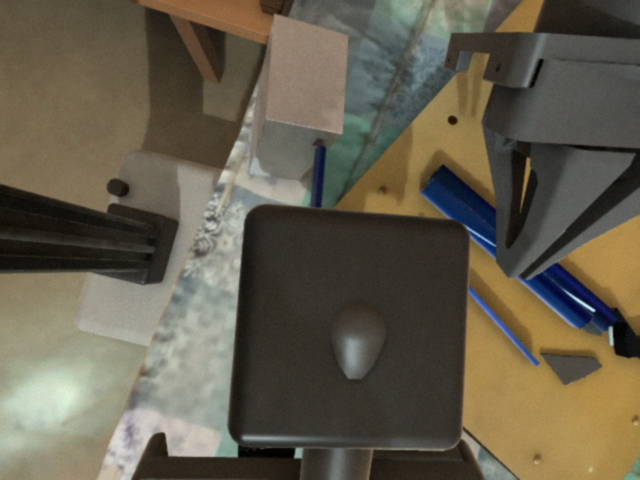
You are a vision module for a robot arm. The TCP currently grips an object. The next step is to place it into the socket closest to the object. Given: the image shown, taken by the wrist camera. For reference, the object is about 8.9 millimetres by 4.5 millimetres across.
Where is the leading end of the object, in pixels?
(320, 147)
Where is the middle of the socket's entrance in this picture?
(320, 142)
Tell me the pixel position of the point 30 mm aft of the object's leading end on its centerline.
(316, 199)
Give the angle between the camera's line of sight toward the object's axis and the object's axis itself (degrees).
77°
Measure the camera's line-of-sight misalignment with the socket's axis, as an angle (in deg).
68°
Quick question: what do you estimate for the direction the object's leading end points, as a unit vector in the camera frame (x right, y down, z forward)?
[0.08, -1.00, -0.05]
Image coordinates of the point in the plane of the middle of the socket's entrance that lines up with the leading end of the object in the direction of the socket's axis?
(320, 144)
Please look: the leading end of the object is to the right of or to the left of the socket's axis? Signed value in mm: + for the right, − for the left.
0.3
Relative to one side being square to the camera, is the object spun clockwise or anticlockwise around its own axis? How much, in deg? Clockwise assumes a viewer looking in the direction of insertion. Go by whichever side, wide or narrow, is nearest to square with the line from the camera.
Unclear from this view: somewhere between 27° clockwise and 4° anticlockwise. I'd look again from closer, or from another side.
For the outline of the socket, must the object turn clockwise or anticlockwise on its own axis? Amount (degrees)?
Can't tell exactly from this view: probably between 1° anticlockwise and 32° anticlockwise. A closer look or another angle would help.
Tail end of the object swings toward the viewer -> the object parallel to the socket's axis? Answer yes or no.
yes
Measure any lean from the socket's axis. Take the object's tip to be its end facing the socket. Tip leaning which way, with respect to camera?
Toward the camera.
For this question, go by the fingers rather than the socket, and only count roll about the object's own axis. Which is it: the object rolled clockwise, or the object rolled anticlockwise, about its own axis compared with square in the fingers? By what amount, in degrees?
Unclear from this view: probably between 43° clockwise and 12° clockwise. A closer look or another angle would help.
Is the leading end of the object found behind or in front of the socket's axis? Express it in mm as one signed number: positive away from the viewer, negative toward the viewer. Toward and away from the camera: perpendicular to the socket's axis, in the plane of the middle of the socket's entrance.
2.0
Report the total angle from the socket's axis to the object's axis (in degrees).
8°
